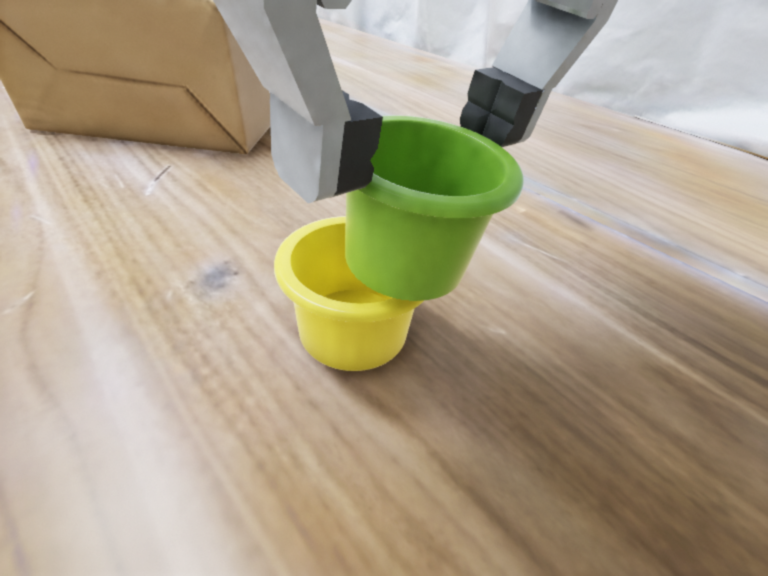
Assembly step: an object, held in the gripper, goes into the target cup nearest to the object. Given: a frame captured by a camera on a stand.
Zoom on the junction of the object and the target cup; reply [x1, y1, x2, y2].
[190, 40, 600, 450]
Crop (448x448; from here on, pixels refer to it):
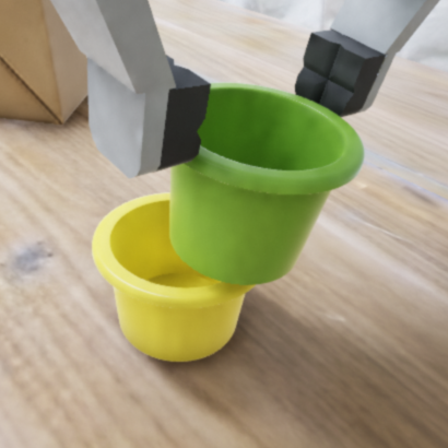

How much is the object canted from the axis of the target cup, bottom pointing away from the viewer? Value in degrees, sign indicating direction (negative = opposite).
3

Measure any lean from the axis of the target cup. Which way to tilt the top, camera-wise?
Away from the camera.

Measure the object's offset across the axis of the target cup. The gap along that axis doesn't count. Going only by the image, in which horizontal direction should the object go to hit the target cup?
Leftward

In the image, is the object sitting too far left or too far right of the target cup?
Right

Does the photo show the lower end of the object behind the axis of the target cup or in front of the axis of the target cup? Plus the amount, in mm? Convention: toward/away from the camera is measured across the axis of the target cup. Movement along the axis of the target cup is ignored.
In front, 3.4 mm

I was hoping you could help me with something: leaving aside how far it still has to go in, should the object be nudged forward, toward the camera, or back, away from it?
back

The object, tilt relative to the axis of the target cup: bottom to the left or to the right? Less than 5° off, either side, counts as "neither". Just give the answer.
neither

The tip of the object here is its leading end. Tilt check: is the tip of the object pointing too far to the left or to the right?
left
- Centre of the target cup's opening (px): [182, 237]
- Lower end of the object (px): [234, 238]
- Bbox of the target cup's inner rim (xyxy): [109, 198, 253, 286]
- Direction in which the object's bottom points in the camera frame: [-0.14, 0.71, 0.69]
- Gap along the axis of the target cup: 4.1 mm
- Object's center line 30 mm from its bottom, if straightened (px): [249, 144]
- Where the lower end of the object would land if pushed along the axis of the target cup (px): [233, 249]
